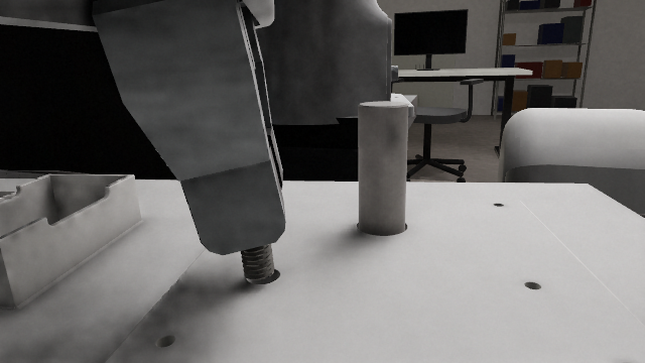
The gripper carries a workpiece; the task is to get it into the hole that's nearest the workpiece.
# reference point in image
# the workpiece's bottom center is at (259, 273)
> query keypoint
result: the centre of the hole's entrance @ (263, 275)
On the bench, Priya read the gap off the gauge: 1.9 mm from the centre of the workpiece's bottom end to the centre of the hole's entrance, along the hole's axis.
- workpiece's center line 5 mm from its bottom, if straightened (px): (258, 255)

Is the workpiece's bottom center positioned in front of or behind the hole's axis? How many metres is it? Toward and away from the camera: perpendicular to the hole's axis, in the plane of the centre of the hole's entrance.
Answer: 0.0021 m in front

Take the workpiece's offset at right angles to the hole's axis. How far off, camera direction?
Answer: 2.1 mm too close to the camera.

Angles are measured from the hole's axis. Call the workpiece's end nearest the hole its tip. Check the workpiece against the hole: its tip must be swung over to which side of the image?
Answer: Left
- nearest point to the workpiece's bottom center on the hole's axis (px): (262, 269)
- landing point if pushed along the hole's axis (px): (260, 279)
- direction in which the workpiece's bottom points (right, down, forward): [0.08, 0.95, 0.31]
